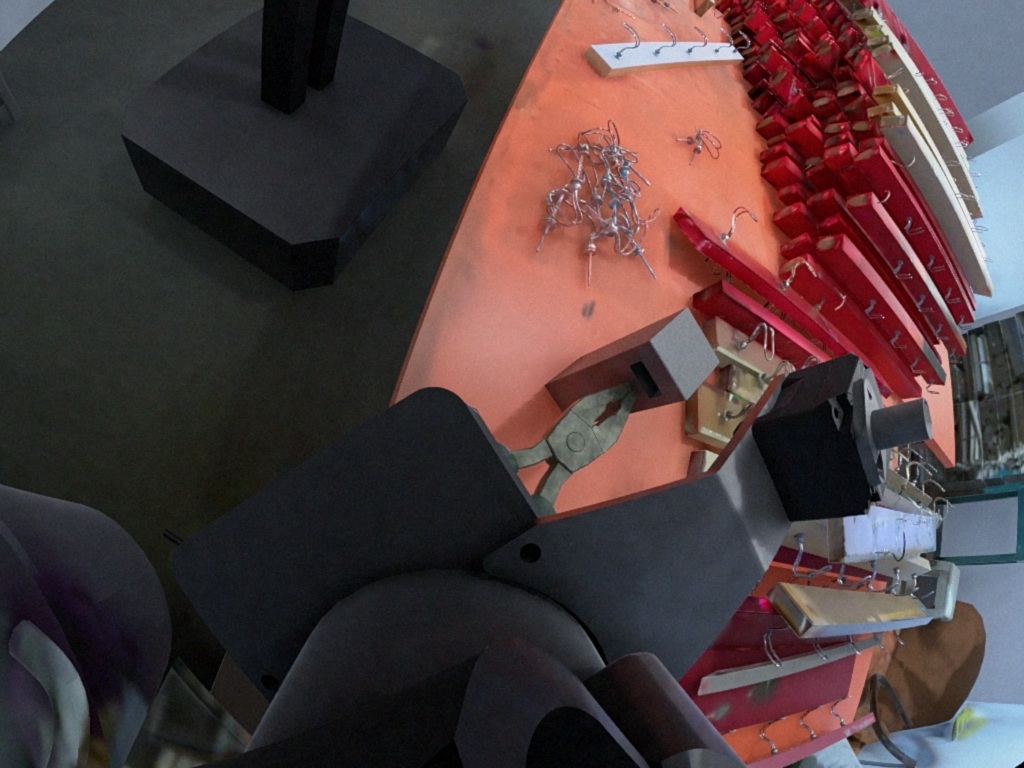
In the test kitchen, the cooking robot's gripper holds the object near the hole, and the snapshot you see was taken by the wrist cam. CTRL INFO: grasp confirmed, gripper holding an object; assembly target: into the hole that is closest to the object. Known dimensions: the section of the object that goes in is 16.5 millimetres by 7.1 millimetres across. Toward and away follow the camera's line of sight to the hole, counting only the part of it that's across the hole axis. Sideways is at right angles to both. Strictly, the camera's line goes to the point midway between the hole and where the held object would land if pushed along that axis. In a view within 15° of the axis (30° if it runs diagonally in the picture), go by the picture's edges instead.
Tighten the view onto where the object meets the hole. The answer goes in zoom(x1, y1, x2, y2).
zoom(560, 350, 700, 490)
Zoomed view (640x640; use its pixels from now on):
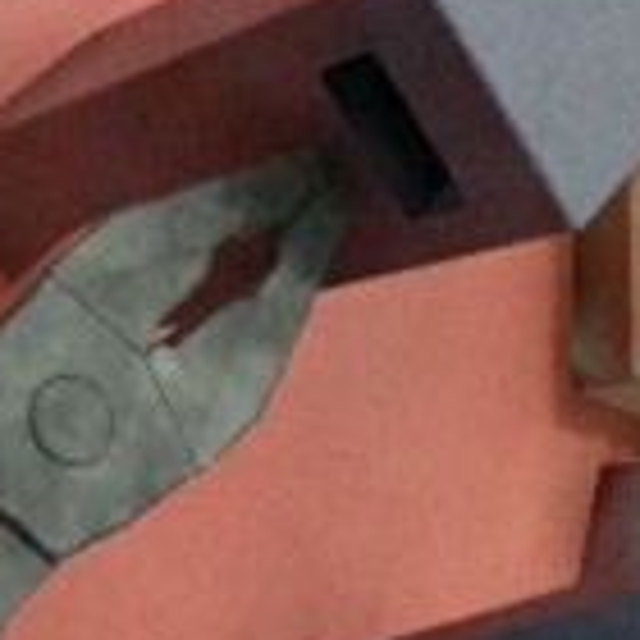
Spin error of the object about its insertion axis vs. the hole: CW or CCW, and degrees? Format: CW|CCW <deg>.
CCW 8
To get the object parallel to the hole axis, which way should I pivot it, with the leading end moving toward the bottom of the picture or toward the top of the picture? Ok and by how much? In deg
0°
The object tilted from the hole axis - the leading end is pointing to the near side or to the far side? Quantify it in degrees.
far side, 1°
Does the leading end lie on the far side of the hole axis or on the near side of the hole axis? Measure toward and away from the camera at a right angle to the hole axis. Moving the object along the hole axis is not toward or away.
far side
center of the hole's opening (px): (392,138)
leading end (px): (322,182)
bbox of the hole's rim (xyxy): [314, 49, 470, 223]
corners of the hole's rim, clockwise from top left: (314,71), (373,49), (470,206), (409,223)
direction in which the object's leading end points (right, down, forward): [0.72, -0.52, 0.45]
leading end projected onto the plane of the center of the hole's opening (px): (326,178)
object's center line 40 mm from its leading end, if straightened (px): (74,410)
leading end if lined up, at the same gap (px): (388,142)
